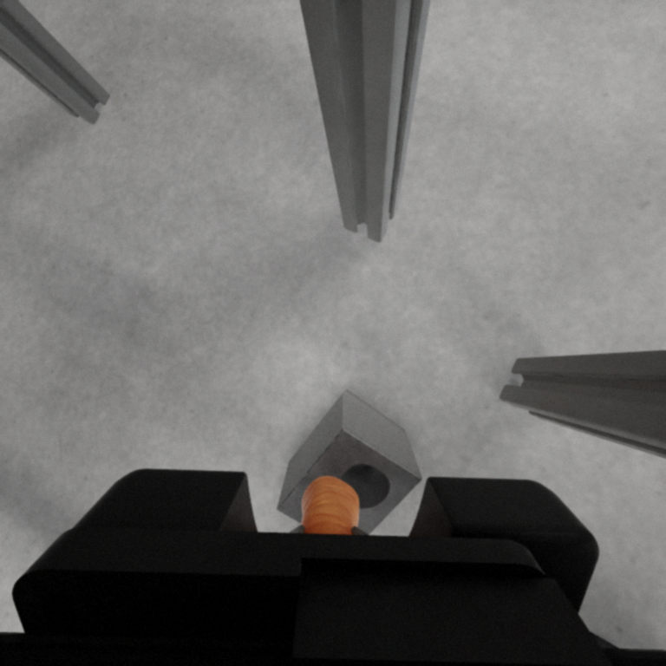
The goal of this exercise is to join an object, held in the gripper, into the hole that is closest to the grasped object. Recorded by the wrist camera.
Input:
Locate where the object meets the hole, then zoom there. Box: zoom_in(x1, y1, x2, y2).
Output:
zoom_in(180, 380, 400, 600)
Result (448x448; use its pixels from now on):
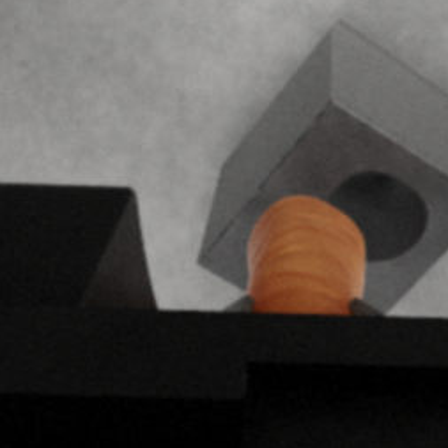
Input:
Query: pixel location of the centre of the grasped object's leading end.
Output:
(304, 245)
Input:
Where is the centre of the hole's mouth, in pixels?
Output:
(372, 217)
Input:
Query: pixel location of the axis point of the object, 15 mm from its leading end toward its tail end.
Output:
(302, 290)
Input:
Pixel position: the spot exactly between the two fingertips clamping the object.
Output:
(296, 314)
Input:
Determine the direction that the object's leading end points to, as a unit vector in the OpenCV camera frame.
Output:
[0.02, -0.18, 0.98]
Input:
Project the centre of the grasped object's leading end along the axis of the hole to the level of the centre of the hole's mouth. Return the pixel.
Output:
(307, 188)
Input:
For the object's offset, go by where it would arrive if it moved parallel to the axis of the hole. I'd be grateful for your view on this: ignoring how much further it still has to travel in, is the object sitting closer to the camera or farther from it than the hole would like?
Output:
closer
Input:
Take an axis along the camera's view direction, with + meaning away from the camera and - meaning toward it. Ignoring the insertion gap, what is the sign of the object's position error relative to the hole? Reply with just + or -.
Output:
-
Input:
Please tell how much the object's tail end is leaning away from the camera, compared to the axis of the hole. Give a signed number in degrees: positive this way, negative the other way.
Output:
-5.1
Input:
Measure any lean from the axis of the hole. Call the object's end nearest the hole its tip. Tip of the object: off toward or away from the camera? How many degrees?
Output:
Away, 5.1°
